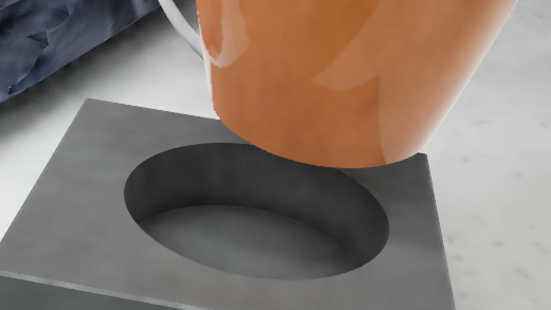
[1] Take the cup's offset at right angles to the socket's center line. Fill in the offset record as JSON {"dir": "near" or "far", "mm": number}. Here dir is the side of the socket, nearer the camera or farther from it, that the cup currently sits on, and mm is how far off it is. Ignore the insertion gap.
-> {"dir": "far", "mm": 12}

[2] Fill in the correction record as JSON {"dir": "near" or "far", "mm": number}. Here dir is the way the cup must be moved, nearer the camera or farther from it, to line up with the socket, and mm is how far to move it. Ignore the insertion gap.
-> {"dir": "near", "mm": 12}

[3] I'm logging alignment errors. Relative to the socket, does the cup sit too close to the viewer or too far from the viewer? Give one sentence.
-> It sits too far from the viewer.

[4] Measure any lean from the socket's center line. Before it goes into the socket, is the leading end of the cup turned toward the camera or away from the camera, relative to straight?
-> away

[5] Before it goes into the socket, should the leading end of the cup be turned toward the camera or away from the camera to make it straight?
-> toward

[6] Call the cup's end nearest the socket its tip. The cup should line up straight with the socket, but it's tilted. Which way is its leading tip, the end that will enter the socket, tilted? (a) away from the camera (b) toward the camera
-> a

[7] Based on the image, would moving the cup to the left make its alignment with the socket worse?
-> No

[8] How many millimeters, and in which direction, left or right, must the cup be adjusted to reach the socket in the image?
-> 10 mm, left
